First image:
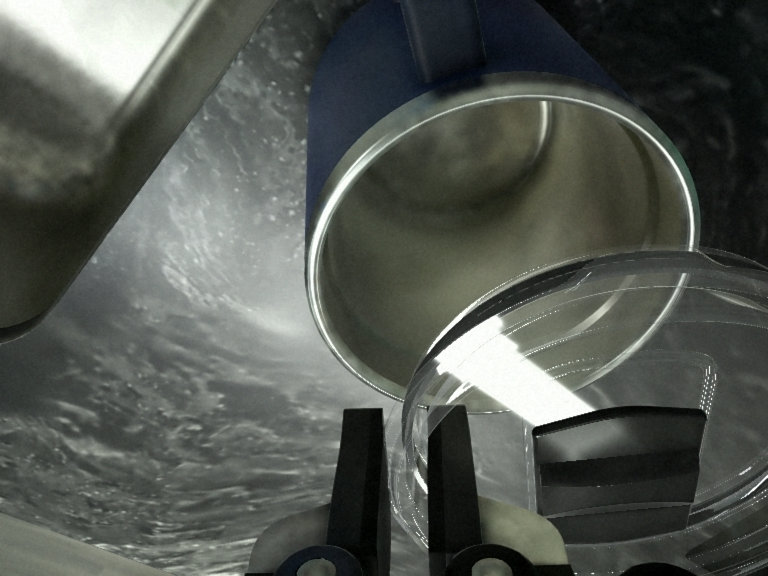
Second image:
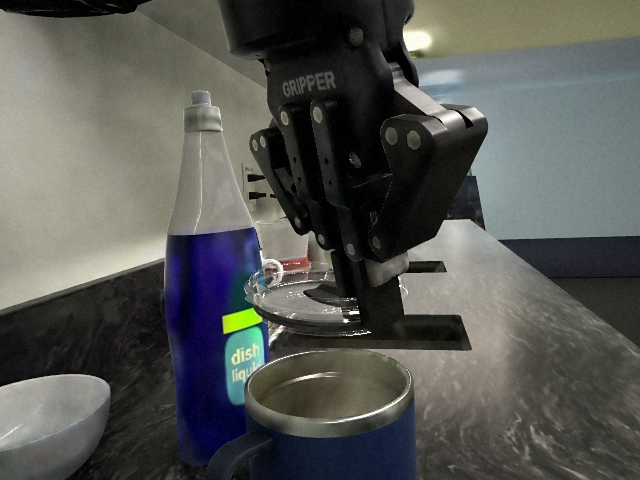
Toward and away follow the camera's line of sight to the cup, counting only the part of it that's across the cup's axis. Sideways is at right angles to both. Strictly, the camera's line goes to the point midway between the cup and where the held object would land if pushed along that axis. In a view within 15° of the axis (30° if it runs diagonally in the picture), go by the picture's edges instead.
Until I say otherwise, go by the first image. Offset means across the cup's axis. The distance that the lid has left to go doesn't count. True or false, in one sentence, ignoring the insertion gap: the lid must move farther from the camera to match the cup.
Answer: False, it must not move farther from the camera.

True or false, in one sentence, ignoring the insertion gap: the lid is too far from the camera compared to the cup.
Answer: True, it is too far from the camera.

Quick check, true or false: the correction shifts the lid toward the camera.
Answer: True

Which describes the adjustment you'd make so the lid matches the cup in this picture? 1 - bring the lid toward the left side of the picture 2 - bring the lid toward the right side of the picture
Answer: 1

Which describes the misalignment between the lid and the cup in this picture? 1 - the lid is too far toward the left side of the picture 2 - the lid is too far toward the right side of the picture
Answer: 2

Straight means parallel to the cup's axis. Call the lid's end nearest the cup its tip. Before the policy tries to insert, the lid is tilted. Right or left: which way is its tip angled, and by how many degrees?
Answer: Right, 5 degrees

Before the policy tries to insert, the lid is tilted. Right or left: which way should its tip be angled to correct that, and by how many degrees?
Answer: Left, 5 degrees

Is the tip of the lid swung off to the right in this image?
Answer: Yes.
